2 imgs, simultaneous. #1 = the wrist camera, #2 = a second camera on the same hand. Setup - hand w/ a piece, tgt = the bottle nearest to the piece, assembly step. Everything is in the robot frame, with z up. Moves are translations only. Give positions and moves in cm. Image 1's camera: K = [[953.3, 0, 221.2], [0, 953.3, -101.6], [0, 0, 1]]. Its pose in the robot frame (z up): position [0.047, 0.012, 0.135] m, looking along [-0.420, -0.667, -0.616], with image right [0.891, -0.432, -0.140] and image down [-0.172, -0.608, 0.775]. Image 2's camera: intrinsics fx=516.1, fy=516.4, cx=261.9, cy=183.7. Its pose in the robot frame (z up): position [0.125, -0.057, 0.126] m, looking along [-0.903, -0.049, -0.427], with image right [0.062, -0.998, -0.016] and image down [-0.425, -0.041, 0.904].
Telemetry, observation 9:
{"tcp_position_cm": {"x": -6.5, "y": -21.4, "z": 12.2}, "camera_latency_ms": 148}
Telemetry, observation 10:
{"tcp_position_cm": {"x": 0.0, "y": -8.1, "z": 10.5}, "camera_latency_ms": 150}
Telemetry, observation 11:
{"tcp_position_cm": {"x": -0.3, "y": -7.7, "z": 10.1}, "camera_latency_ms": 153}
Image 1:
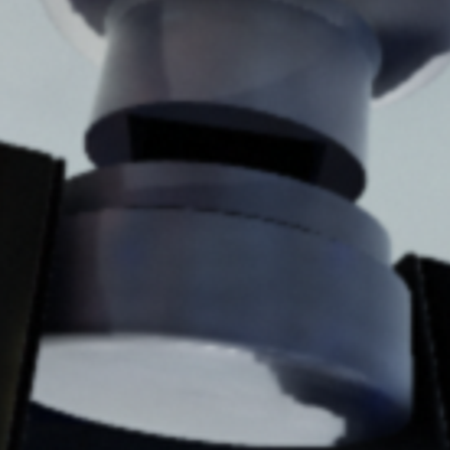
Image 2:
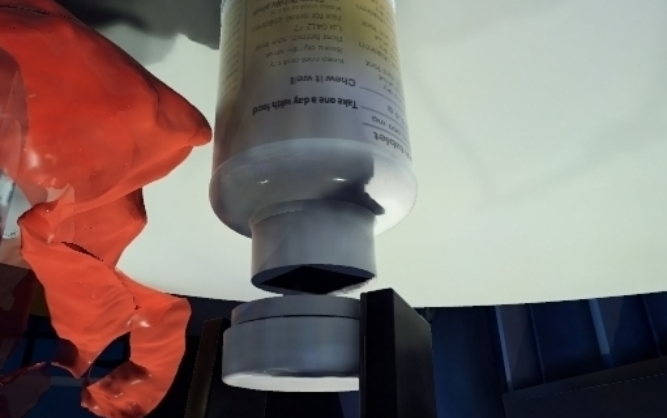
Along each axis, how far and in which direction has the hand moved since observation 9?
{"x": 6.2, "y": 13.7, "z": -2.1}
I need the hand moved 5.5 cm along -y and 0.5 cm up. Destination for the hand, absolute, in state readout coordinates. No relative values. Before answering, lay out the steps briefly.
Now at {"x": -0.3, "y": -7.7, "z": 10.1}
Move by {"x": 0.0, "y": -5.5, "z": 0.5}
x: -0.3 + 0.0 = -0.3
y: -7.7 - 5.5 = -13.2
z: 10.1 + 0.5 = 10.6
=> {"x": -0.3, "y": -13.2, "z": 10.6}
